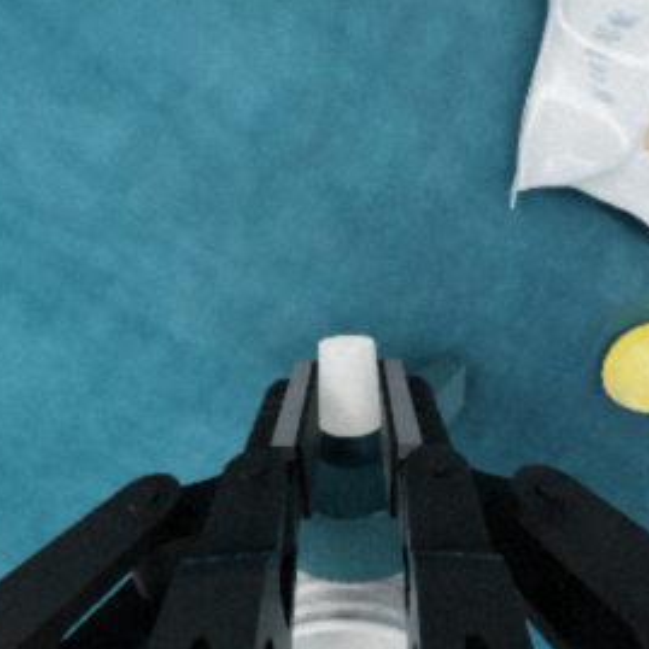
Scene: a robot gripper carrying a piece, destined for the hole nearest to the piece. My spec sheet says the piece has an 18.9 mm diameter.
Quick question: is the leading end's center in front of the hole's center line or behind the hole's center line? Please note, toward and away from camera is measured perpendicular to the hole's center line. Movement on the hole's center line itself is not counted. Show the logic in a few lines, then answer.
Leading end at (350, 421), hole at (351, 443)
Gap along the axis ≈ 15.1 mm
Pushed straight in, it lands at (352, 464)
Its miss has a component of 20.9 px toward the viewer
Scale that way ≈ 1.97 px/mm
Offset = 20.9 / 1.97 = 10.6 mm
So: In front
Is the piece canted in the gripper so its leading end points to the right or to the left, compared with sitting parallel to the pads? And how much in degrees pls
0°
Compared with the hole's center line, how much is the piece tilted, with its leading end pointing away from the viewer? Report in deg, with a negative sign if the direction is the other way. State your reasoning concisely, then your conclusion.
Leading end at (350, 421)
20 mm back along its center line: (347, 356)
If it were straight, that would be at (346, 359)
The difference has a component of 3.0 px away from the viewer
At about 1.38 px/mm, that's 3.0 / 1.38 = 2.2 mm
Its tail end leans asin(2.2 / 20) = 6° that way, so its leading end points toward the viewer
So: -6
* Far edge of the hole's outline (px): (350, 423)
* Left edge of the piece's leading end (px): (318, 423)
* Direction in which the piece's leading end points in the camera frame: [0.05, 0.98, 0.19]
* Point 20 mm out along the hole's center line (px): (348, 389)
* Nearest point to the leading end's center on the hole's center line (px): (349, 403)
